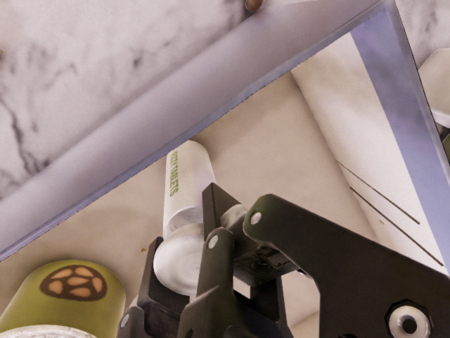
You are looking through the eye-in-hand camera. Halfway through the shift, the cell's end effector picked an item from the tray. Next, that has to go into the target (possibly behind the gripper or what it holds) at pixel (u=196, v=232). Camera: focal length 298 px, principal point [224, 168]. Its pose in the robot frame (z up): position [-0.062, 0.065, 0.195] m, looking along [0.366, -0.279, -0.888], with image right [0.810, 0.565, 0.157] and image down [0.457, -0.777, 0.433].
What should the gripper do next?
Swing the item's tail end 4° right, pivoting on its leading end. Move the item 3.5 mm to the near side. Then push it straight in.
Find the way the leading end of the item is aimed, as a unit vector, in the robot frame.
[0.05, 0.05, -1.00]
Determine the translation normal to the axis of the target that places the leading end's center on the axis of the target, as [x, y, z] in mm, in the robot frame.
[-1.7, 3.1, 0.0]
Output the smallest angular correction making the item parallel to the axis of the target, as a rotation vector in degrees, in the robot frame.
[-3, 3, 0]
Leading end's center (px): [196, 248]
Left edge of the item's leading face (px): [165, 251]
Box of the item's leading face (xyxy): [165, 223, 227, 271]
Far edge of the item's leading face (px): [199, 271]
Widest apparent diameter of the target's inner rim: 62 px
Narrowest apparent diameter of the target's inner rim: 49 px
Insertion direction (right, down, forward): [-0.16, -0.43, 0.89]
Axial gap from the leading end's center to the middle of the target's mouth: 6.4 mm
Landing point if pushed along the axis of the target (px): [195, 239]
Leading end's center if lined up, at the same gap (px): [197, 242]
